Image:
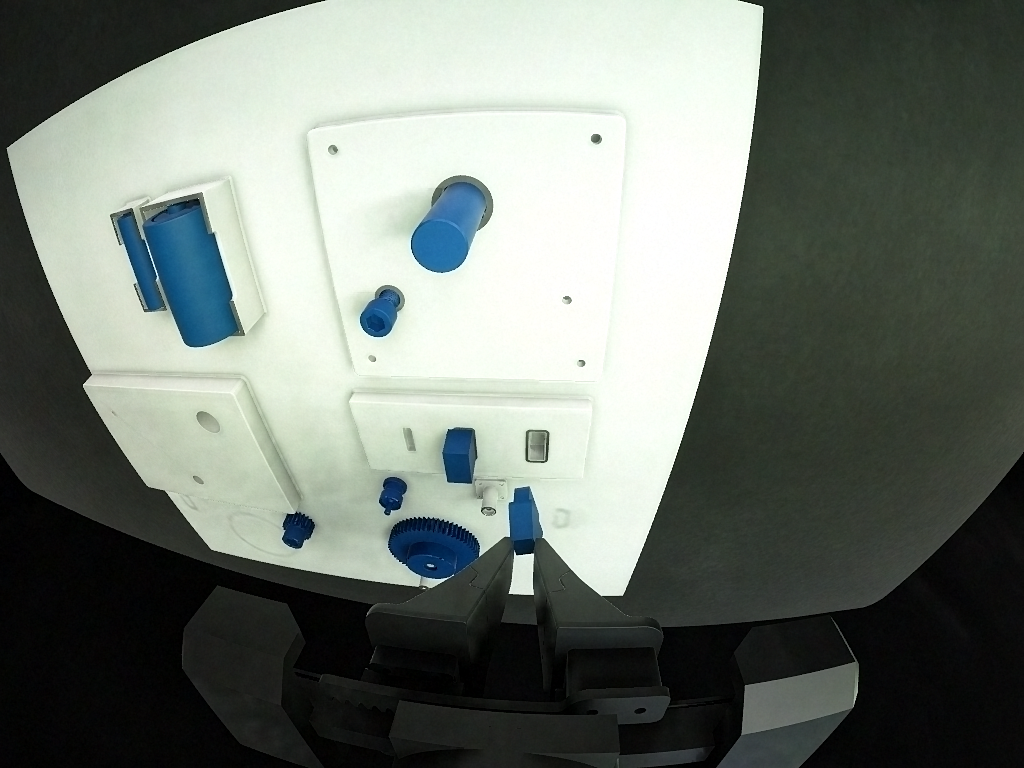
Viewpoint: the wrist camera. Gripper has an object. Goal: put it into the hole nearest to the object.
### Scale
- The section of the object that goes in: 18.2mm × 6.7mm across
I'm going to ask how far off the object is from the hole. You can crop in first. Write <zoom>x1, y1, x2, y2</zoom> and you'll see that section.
<zoom>450, 390, 640, 580</zoom>
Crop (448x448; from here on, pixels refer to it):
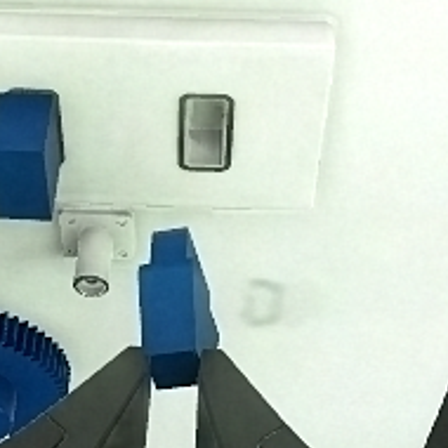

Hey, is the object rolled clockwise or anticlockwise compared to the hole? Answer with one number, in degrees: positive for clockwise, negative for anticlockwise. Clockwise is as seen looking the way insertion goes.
-15

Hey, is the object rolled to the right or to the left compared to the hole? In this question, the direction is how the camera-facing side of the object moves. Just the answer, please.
Left

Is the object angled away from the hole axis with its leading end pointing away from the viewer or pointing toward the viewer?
Away

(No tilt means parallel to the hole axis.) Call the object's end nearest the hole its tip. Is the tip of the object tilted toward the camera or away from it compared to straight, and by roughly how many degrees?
Away from the camera, 8°

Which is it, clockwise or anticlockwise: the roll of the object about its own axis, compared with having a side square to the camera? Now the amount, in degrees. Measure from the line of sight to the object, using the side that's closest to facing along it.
Anticlockwise, 16°
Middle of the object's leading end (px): (182, 263)
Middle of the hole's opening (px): (205, 134)
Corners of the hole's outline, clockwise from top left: (187, 100), (225, 101), (222, 166), (186, 165)
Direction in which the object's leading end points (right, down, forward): [0.06, -0.51, 0.86]
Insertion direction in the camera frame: [0.06, -0.62, 0.78]
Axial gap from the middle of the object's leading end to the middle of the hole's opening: 33.6 mm
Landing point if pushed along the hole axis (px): (188, 134)
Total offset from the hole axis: 3.6 mm
